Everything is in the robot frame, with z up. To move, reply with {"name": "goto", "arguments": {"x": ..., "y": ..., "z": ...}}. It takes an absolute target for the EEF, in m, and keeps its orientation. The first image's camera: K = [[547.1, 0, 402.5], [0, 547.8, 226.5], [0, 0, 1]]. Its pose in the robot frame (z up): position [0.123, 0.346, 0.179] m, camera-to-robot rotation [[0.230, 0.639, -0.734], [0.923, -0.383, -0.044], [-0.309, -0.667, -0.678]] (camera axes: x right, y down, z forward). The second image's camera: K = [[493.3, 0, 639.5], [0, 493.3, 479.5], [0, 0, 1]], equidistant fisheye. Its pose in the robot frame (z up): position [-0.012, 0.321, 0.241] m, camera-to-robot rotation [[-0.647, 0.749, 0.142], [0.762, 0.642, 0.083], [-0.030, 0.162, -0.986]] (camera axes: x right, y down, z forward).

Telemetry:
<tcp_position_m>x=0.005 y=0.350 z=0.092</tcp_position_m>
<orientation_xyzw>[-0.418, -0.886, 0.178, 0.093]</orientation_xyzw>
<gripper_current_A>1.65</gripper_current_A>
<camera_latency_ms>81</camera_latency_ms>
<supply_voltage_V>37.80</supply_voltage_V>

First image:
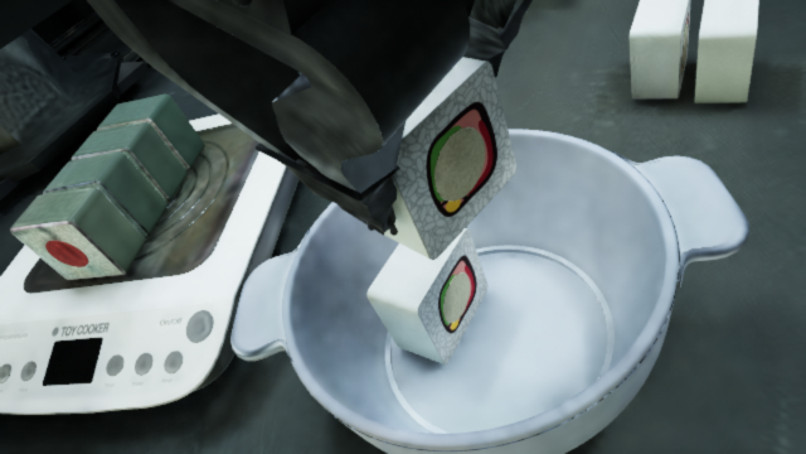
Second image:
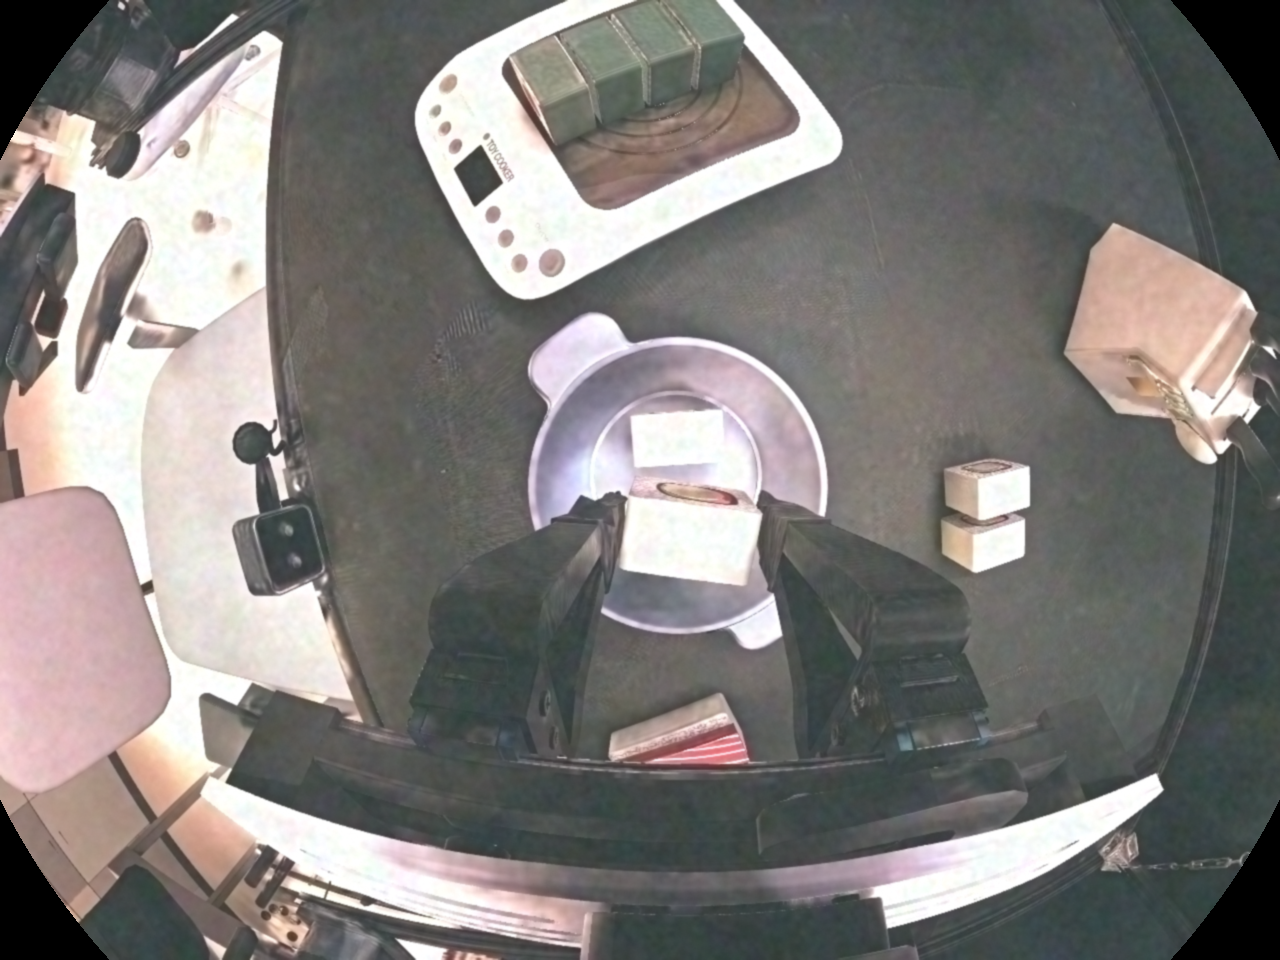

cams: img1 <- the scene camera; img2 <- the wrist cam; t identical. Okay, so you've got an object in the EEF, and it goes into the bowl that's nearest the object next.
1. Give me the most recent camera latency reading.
81 ms
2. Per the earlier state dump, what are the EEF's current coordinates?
x=0.005 y=0.350 z=0.092
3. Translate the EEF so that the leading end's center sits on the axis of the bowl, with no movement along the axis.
{"name": "goto", "arguments": {"x": 0.004, "y": 0.348, "z": 0.092}}
